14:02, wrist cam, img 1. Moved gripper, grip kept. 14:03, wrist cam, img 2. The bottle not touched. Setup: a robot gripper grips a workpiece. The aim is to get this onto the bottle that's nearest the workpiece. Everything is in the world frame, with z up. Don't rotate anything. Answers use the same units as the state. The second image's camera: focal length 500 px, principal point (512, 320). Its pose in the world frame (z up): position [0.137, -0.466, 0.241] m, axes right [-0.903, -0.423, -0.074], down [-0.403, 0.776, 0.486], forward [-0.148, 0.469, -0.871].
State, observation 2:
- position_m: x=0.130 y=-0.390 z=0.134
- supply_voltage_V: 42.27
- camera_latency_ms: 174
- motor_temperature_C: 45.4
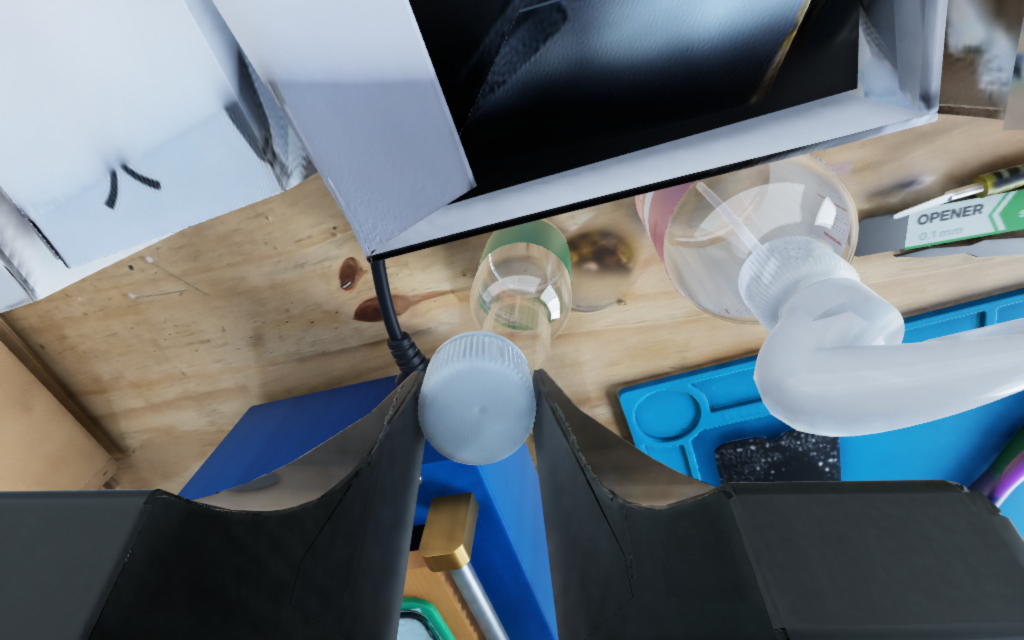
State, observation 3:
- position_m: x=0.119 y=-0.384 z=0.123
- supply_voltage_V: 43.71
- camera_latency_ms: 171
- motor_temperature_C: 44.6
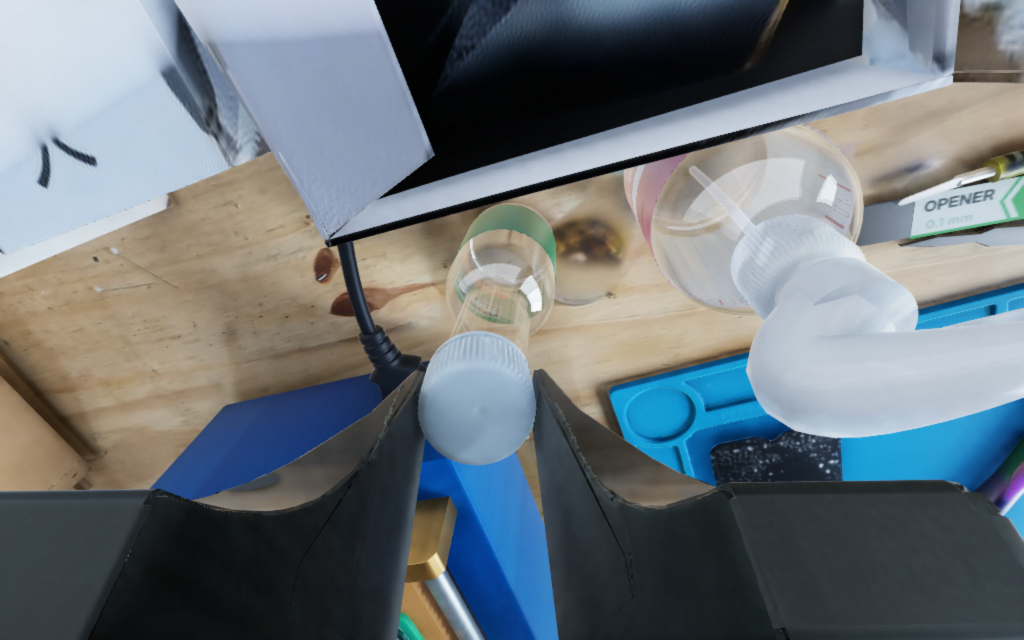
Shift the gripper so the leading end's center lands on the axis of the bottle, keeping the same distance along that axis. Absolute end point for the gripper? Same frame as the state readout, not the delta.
x=0.119 y=-0.385 z=0.123
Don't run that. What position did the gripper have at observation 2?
x=0.130 y=-0.390 z=0.134
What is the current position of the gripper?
x=0.119 y=-0.384 z=0.123
